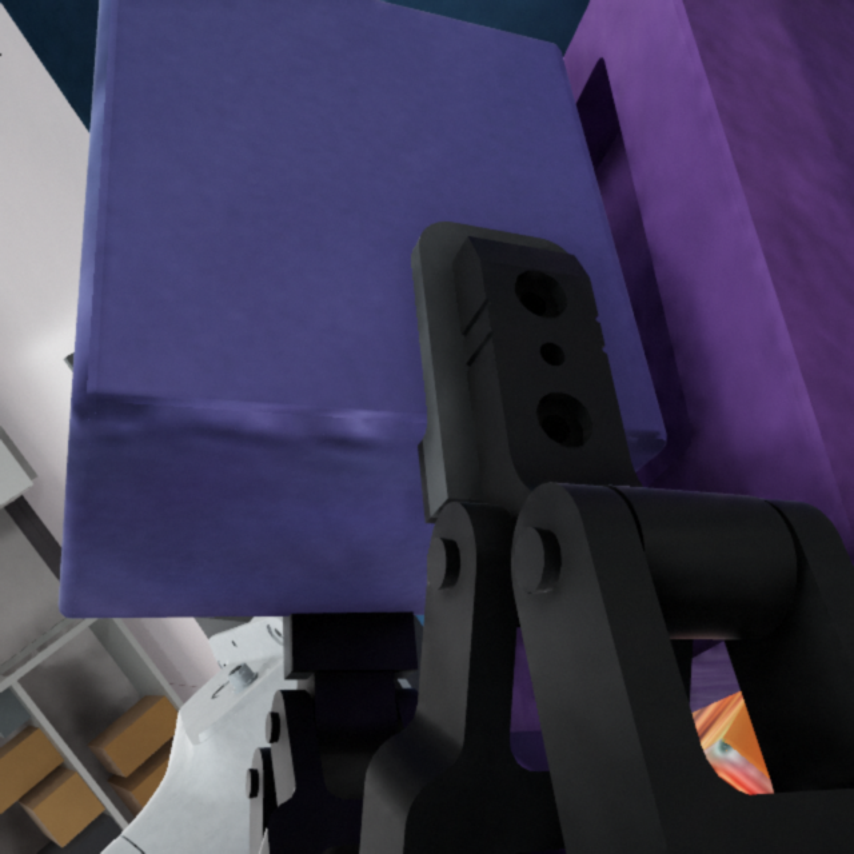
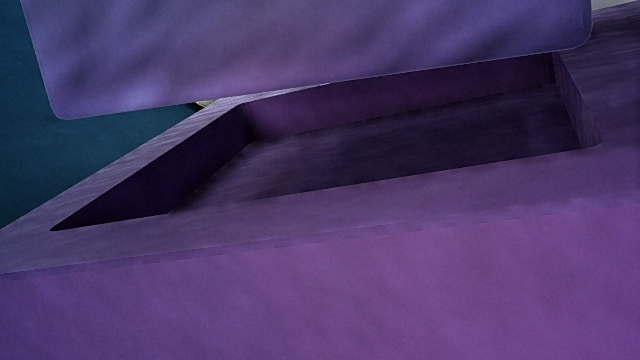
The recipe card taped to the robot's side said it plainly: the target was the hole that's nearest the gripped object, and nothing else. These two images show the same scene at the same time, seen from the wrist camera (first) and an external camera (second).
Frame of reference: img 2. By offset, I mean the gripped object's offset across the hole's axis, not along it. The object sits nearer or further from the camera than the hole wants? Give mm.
Further, 3 mm.

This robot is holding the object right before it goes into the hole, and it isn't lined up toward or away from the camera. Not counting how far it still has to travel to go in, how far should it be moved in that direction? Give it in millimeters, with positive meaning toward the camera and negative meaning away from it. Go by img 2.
+3 mm

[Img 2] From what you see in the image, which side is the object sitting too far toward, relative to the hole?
The right

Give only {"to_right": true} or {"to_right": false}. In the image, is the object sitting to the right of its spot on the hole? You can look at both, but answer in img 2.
{"to_right": true}

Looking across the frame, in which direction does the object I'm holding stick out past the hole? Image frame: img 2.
To the right.

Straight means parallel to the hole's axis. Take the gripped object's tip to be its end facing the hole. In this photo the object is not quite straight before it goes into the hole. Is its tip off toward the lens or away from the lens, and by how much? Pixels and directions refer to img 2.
Toward the lens, 3.4°

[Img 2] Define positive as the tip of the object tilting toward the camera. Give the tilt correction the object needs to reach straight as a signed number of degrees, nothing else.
-3.4

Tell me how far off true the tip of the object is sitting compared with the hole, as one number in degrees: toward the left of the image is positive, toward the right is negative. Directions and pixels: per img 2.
5.5°

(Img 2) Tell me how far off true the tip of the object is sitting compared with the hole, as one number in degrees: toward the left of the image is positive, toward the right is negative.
5.5°

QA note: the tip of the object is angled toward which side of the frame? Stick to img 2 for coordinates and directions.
Left
